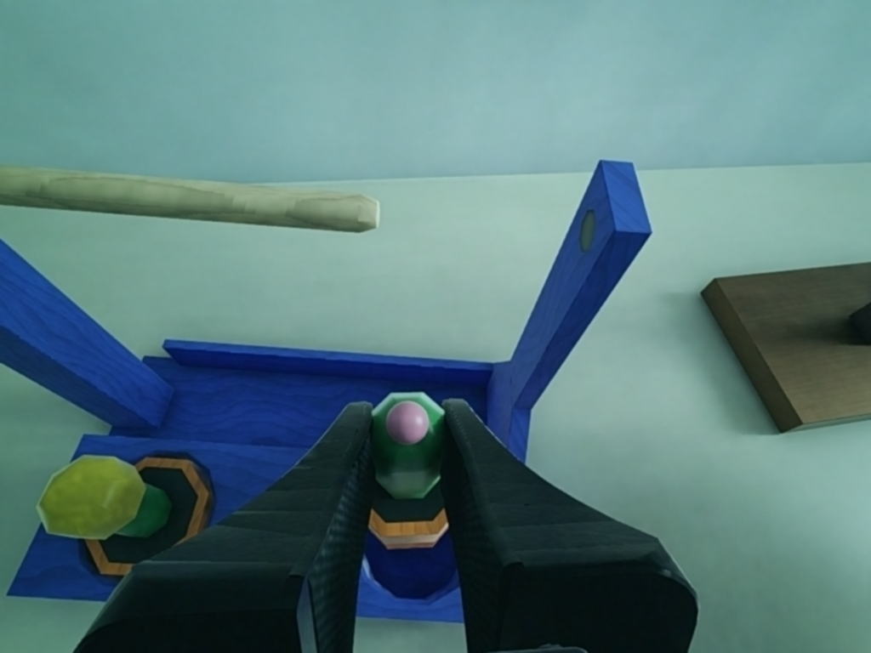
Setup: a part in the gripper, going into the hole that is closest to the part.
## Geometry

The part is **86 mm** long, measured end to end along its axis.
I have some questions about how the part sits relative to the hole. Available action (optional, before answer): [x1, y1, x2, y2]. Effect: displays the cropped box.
[210, 283, 580, 653]
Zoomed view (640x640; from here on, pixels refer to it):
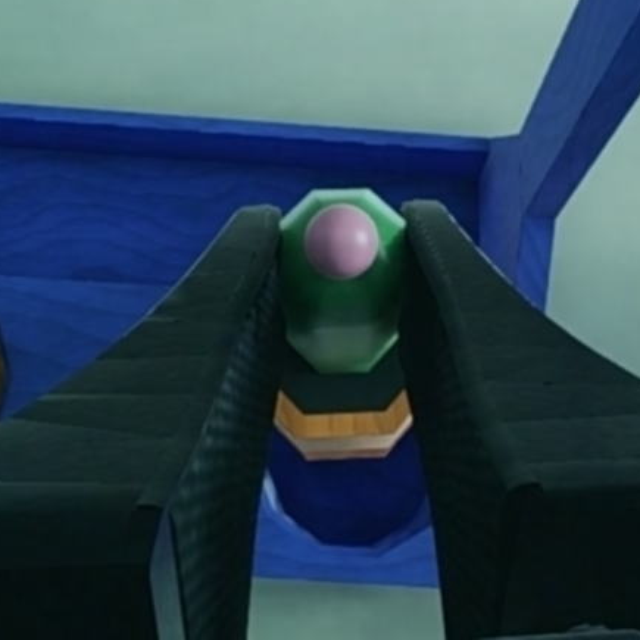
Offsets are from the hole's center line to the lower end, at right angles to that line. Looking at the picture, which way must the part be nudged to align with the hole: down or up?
Down
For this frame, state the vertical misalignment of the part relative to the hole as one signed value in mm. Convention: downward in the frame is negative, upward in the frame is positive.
+14.1 mm
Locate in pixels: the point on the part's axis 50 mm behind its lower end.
(342, 301)
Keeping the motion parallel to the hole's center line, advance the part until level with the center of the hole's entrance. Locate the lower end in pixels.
(344, 360)
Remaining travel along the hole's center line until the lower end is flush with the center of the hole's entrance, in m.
Can't tell exactly from nearly end-on: about 0.0000 to 0.0110 m. A side view would help.
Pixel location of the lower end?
(344, 359)
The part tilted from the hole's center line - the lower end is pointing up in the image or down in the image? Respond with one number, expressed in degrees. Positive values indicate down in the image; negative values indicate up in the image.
0
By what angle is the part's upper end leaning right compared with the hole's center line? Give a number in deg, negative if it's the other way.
-1
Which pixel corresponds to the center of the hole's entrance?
(356, 428)
